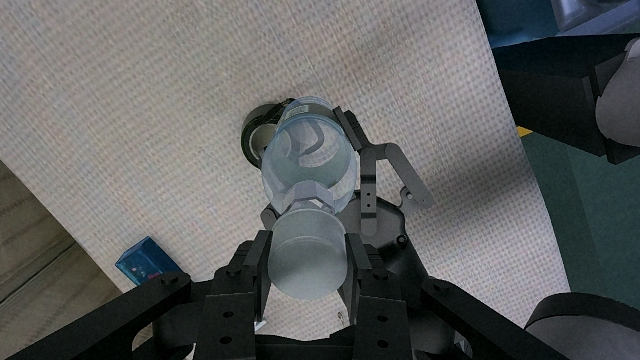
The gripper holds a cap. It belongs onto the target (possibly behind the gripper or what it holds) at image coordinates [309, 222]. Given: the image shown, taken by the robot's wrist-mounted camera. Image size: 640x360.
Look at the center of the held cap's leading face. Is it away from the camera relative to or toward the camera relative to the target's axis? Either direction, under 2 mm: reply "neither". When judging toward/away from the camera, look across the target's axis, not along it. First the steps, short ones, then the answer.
Leading end at (308, 238), target at (309, 222)
Gap along the axis ≈ 7.2 mm
Pushed straight on, it lands at (308, 230)
Its miss has a component of 8.4 px away from the camera
Scale that way ≈ 1.88 px/mm
Offset = 8.4 / 1.88 = 4.5 mm
Answer: away
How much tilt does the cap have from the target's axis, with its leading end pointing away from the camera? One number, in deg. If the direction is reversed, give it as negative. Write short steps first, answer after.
Leading end at (308, 238)
20 mm back along its center line: (307, 268)
If it were straight, that would be at (308, 265)
The difference has a component of 3.5 px away from the camera
At about 2.1 px/mm, that's 3.5 / 2.1 = 1.7 mm
Its tail end leans asin(1.7 / 20) = 5° that way, so its leading end points toward the camera
Answer: -5
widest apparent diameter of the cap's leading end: 75 px
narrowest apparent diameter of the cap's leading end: 62 px
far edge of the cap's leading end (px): (308, 268)
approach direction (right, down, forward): [-0.02, -0.36, 0.93]
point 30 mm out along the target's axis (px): (308, 259)
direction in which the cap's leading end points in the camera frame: [-0.01, -0.44, 0.90]
